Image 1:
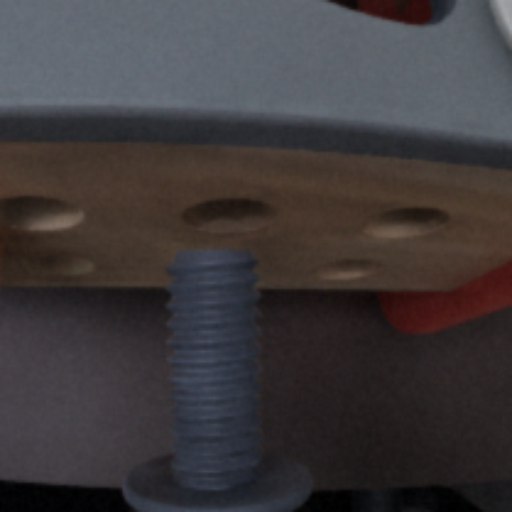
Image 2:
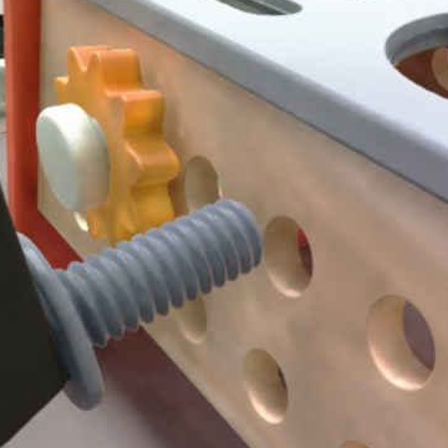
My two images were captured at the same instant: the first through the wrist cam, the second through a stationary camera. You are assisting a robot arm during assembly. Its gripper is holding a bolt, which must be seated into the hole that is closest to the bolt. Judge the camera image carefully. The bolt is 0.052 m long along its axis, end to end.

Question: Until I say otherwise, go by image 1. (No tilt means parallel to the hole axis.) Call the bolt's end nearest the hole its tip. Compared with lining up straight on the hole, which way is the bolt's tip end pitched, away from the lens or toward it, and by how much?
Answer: Toward the lens, 14.7°
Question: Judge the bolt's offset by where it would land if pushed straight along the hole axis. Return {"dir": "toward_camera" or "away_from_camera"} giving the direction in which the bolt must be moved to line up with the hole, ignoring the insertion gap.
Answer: {"dir": "away_from_camera"}
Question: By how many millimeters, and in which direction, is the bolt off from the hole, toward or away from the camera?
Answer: 6.3 mm toward the camera
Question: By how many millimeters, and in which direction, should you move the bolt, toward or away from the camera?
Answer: 6.3 mm away from the camera
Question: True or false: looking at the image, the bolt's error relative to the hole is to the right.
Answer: False
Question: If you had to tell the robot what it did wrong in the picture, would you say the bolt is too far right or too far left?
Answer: I'd say it's too far left.
